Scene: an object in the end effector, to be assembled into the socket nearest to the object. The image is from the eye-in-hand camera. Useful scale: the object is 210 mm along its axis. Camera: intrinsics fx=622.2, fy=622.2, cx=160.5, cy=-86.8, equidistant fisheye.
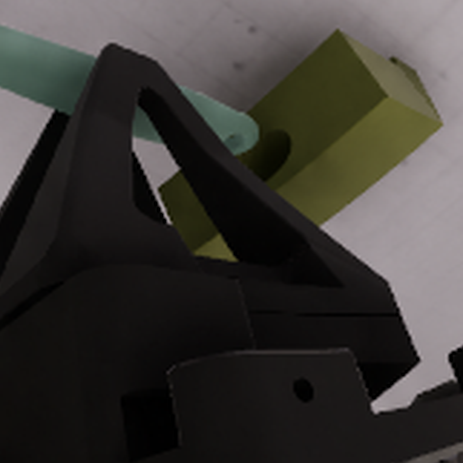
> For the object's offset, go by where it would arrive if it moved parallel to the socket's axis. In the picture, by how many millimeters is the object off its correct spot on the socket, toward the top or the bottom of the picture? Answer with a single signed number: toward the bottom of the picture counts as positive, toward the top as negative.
-5.0 mm

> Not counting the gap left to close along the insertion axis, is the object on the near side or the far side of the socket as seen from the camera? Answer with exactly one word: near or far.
far

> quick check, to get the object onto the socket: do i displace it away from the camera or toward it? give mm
toward the camera, 3.4 mm

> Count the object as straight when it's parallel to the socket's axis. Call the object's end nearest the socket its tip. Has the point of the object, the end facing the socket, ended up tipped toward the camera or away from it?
Toward the camera

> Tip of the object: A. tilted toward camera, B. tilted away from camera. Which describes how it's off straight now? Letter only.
A

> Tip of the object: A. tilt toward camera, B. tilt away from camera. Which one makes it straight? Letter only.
B
